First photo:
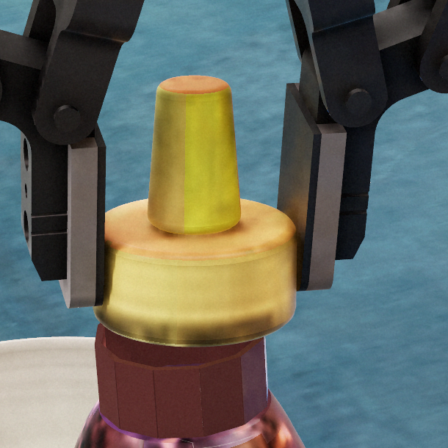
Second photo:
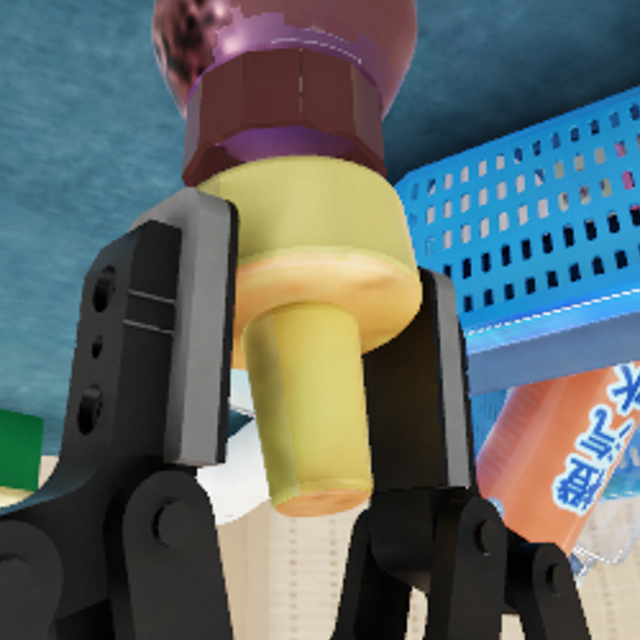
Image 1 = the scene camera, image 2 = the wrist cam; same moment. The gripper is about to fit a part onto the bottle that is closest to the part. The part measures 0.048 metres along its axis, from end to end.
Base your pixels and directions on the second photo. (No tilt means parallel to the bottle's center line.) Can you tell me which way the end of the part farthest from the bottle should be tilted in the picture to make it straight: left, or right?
Left
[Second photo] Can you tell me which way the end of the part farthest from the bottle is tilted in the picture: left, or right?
Right
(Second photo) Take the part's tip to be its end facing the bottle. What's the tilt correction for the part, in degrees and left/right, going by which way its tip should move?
6° right
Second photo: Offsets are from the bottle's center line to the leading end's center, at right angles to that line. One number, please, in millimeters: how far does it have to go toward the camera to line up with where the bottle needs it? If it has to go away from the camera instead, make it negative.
+4.3 mm
